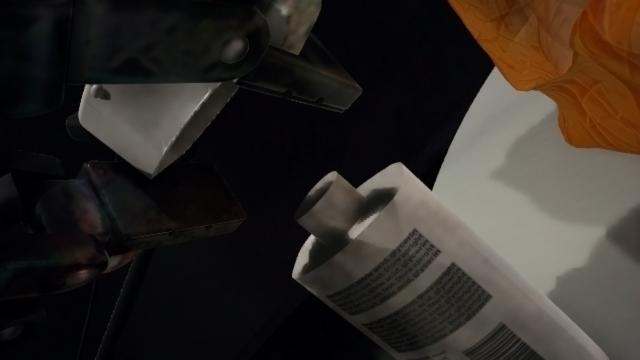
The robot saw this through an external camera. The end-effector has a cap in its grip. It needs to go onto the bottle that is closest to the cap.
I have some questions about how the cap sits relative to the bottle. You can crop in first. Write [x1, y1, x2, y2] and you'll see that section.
[60, 0, 350, 290]
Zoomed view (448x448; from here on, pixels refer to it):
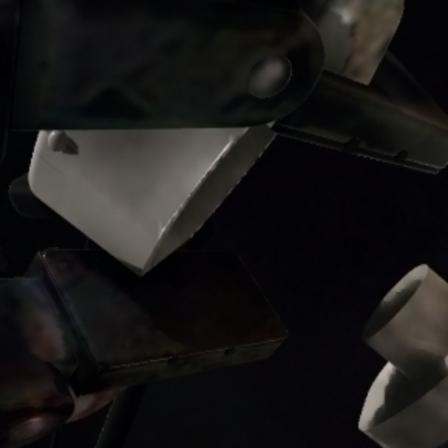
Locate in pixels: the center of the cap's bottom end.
(234, 170)
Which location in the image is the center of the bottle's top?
(393, 301)
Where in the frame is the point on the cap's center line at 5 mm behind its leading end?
(208, 148)
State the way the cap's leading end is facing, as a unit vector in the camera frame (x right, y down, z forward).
[0.74, 0.65, 0.19]
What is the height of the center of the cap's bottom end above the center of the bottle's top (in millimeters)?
34.9
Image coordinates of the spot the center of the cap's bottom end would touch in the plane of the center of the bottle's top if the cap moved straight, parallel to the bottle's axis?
(399, 311)
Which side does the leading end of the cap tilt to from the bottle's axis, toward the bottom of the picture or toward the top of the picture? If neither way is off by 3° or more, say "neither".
neither
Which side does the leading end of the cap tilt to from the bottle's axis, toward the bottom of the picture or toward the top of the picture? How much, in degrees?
0°
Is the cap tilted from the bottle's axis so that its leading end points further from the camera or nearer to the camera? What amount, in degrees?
0°
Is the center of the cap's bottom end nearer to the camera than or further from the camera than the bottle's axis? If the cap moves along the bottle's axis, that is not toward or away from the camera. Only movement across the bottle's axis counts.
Nearer
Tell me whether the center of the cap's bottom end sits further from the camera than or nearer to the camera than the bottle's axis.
Nearer
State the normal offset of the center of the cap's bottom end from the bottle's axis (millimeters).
9.6
